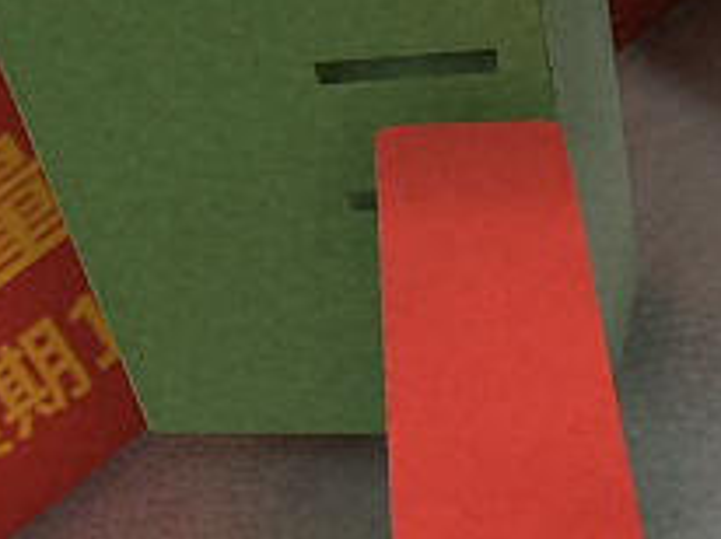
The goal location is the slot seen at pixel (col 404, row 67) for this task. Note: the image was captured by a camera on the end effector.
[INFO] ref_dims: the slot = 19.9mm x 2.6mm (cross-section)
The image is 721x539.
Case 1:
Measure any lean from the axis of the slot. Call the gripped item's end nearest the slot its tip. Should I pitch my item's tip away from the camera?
No.
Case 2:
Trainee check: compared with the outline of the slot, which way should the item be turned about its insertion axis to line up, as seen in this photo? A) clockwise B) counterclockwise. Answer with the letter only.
B
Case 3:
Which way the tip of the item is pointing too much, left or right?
It points too much to the left.
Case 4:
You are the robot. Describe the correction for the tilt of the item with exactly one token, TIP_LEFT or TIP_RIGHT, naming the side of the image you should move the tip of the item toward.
TIP_RIGHT
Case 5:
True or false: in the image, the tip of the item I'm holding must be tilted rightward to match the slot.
True
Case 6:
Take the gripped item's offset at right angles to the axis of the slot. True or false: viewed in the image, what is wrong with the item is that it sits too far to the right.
True
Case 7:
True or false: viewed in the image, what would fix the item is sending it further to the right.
False
